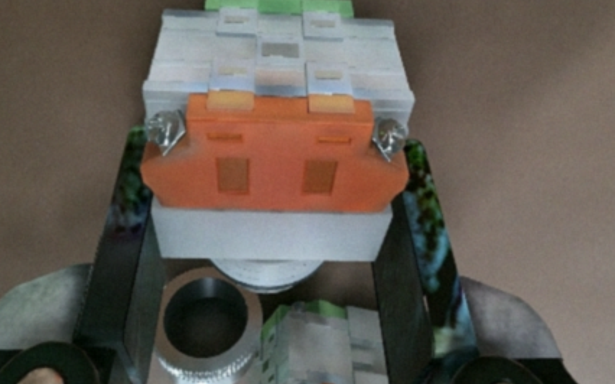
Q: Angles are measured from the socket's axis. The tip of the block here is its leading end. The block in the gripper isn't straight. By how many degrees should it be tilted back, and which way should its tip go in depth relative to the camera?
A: 4°, tip toward the camera
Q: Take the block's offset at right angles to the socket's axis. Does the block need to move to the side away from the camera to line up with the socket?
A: No
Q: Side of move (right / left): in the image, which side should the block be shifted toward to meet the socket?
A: Left
